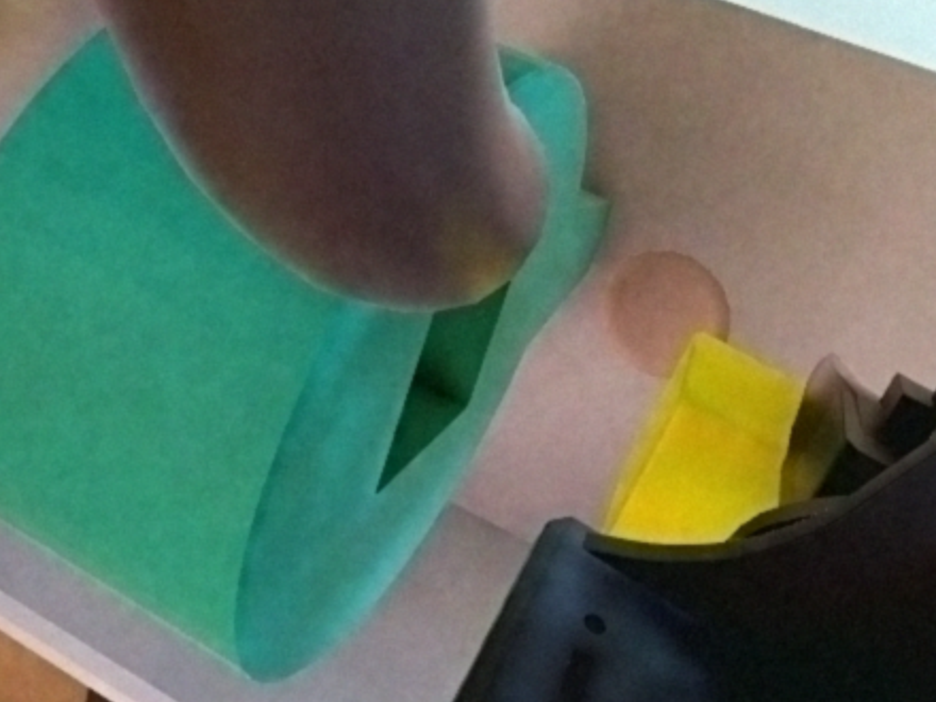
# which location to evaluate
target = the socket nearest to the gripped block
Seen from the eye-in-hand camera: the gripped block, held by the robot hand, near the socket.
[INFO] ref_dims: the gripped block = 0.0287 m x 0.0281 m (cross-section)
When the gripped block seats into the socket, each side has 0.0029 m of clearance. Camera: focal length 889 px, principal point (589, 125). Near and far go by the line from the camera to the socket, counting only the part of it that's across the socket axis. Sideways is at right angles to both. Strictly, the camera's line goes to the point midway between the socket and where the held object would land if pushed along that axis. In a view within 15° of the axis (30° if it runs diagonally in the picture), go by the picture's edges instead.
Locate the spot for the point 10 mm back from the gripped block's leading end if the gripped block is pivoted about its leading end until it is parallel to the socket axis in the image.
(709, 466)
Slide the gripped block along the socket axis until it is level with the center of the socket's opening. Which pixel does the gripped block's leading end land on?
(456, 343)
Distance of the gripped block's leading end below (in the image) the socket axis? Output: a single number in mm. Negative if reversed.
-1.9
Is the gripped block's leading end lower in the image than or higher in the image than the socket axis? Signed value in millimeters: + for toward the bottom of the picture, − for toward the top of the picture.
-1.9
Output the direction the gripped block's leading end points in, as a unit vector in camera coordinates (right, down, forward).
[-0.88, -0.45, 0.13]
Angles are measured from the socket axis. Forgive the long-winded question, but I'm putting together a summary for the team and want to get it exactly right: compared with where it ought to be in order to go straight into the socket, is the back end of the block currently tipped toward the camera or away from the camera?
Away
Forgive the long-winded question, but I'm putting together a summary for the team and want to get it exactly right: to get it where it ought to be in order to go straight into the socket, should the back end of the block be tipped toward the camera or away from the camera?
Toward
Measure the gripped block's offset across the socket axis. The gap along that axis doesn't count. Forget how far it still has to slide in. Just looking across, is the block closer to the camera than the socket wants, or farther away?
closer
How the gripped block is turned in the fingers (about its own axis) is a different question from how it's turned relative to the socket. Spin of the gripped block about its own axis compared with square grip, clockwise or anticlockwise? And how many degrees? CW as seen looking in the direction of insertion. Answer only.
0.3 degrees clockwise
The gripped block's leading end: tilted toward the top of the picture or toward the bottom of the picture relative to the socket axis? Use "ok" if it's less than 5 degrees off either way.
ok
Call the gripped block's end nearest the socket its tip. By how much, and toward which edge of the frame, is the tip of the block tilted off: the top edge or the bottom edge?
3.3° toward the top edge
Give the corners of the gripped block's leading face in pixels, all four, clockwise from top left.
(697, 326), (680, 395), (588, 565), (622, 468)
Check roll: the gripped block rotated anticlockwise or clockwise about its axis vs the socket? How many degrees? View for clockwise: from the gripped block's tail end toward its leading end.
1.6 degrees clockwise
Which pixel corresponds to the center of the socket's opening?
(456, 357)
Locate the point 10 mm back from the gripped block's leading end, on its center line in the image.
(706, 469)
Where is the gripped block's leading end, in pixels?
(647, 436)
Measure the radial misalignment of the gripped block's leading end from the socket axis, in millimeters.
3.9
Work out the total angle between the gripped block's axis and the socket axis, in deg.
7.7
